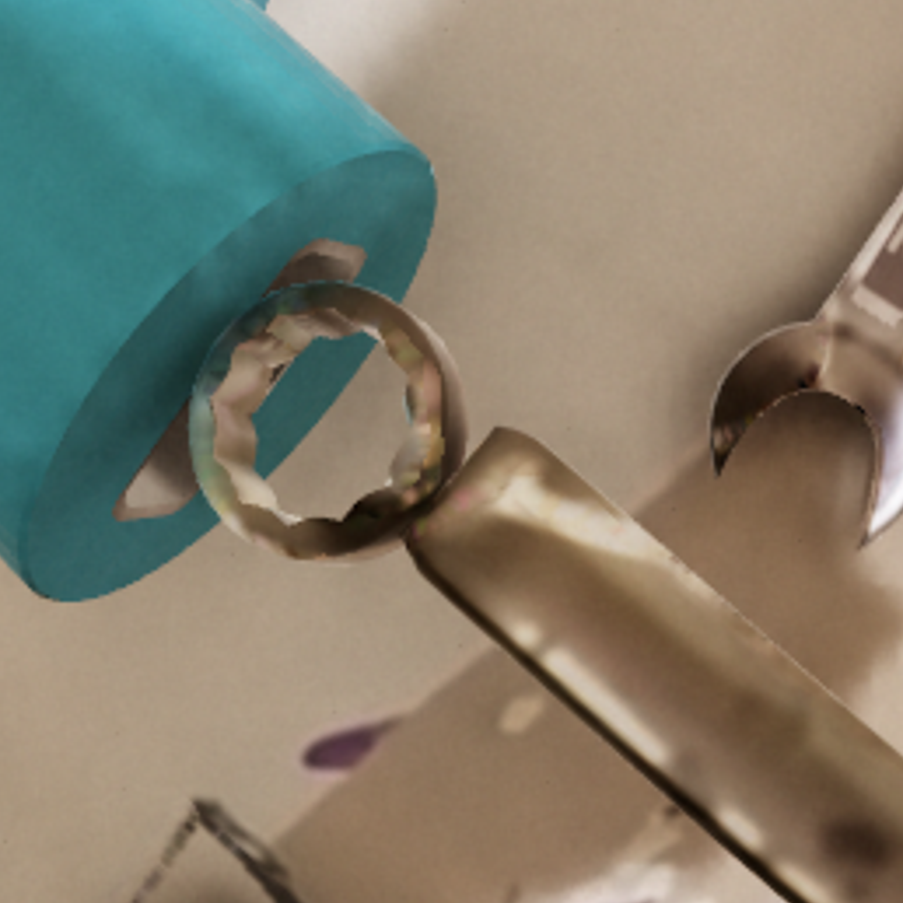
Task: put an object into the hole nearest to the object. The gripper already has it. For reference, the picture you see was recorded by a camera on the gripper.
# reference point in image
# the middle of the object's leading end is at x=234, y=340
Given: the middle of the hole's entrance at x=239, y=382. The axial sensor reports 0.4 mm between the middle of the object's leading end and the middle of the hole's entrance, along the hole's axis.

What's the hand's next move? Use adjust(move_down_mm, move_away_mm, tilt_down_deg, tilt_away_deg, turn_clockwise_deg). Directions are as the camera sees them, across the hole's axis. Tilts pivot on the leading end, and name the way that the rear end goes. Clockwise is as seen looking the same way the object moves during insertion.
adjust(2.3, 9.0, 0, 5, -8)
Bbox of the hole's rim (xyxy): [114, 249, 362, 509]
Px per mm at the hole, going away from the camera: 4.0
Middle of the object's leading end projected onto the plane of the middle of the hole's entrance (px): x=230, y=336
